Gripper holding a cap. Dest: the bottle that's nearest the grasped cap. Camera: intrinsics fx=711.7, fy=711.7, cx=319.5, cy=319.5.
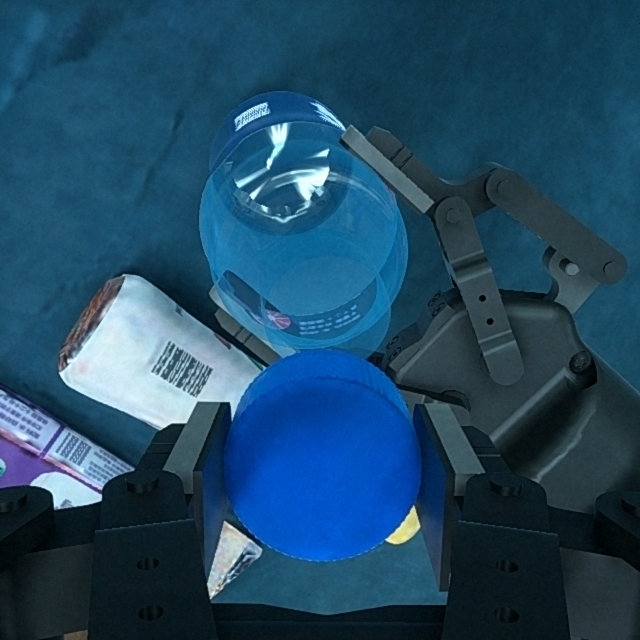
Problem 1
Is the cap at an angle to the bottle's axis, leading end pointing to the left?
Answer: no
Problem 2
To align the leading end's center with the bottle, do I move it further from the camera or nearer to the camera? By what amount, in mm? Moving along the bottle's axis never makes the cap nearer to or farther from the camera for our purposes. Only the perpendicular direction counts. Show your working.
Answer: Leading end at [322, 435], bottle at [327, 317]
Gap along the axis ≈ 33.7 mm
Pushed straight on, it lands at [307, 364]
Its miss has a component of 40.6 px further from the camera
Scale that way ≈ 3.34 px/mm
Offset = 40.6 / 3.34 = 12.2 mm
So: nearer, 12.2 mm
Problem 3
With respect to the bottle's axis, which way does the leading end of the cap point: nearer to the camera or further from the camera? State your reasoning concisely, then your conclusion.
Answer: If it were straight, the cap would be seen about 35° from end-on
It's seen about 22° from end-on
Its rear end leans 35 - 22 = 13° nearer to the camera, so its leading end points further from the camera
So: further
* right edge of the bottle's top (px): [390, 301]
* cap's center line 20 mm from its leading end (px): [322, 473]
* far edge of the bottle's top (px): [341, 371]
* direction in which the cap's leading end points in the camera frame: [0.00, -0.22, 0.98]
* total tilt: 14°
